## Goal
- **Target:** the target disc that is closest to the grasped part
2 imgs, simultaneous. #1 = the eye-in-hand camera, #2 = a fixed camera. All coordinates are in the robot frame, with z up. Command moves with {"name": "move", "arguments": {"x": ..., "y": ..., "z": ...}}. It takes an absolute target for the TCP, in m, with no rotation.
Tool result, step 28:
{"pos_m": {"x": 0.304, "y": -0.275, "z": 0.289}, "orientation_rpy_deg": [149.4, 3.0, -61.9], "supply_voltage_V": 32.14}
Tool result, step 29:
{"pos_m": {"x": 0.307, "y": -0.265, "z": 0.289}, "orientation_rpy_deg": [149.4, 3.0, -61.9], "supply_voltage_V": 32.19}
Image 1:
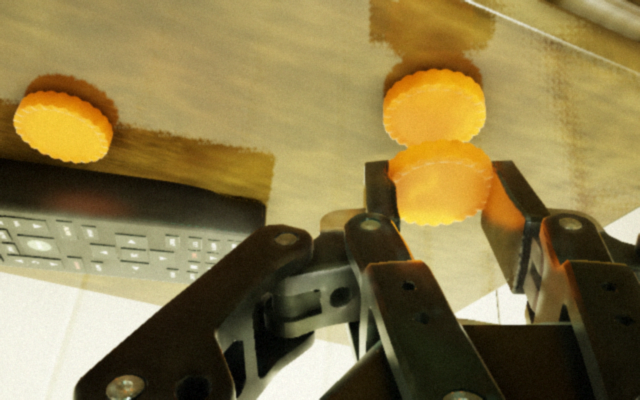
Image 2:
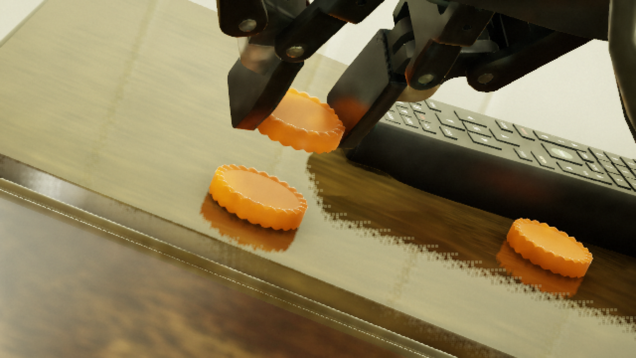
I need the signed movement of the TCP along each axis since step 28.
{"x": 0.003, "y": 0.010, "z": 0.000}
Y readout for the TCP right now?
-0.265 m
